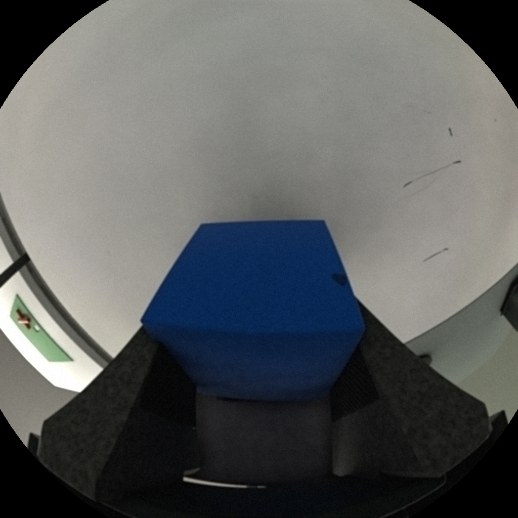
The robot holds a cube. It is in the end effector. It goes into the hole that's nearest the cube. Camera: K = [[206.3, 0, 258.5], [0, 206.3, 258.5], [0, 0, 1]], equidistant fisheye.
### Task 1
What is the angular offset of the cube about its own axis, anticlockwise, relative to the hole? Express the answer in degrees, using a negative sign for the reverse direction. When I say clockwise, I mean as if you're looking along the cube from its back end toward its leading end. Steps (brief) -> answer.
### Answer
Across its leading end, its midline runs from (211, 345) to (318, 347)
Matched to the hole, that would run from (211, 348) to (318, 344)
So it's rolled about 4° clockwise
=> -4
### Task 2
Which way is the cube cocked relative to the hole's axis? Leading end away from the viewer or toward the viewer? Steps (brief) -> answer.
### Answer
If it were straight, the cube would be seen about 36° from end-on
It's seen about 30° from end-on
Its back end leans 36 - 30 = 6° toward the viewer, so its leading end points away from the viewer
=> Away
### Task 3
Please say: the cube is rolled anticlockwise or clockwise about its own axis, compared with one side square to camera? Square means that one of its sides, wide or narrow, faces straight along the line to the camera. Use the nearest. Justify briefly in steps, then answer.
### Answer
Across its leading end, its midline runs from (211, 345) to (318, 347)
Square to the camera, that would run from (210, 352) to (317, 340)
So it's rolled about 9° clockwise
=> Clockwise
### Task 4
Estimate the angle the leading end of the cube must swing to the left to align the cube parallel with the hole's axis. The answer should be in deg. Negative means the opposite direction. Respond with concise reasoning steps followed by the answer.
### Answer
Leading end at (264, 348)
30 mm back along its center line: (259, 304)
If it were straight, that would be at (258, 297)
The difference has a component of 0.1 px to the left
At about 2.9 px/mm, that's 0.1 / 2.9 = 0.0 mm
Its back end leans asin(0.0 / 30) = 0° that way
=> 0
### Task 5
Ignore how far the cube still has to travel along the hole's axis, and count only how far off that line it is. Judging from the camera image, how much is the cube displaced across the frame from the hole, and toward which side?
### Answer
2.1 mm toward the left
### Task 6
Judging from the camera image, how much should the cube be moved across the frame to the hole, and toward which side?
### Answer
2.1 mm toward the right
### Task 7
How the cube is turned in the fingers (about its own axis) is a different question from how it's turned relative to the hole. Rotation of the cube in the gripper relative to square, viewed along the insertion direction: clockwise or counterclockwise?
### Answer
Clockwise
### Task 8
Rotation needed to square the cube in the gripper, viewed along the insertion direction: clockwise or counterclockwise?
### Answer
Counterclockwise
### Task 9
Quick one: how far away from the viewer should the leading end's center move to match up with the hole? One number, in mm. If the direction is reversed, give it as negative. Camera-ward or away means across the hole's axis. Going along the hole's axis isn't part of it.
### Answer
5.2
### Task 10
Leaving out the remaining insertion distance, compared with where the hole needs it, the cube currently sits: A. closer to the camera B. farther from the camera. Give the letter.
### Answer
A
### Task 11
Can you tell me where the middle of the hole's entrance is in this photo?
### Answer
(269, 357)
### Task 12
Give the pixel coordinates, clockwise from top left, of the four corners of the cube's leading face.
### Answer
(222, 306), (313, 307), (323, 400), (199, 393)
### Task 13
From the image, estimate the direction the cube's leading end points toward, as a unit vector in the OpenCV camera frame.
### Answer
[0.07, 0.81, 0.58]
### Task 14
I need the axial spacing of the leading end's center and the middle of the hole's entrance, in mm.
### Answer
16.1 mm
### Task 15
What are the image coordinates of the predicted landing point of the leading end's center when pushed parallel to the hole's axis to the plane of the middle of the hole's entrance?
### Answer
(266, 366)
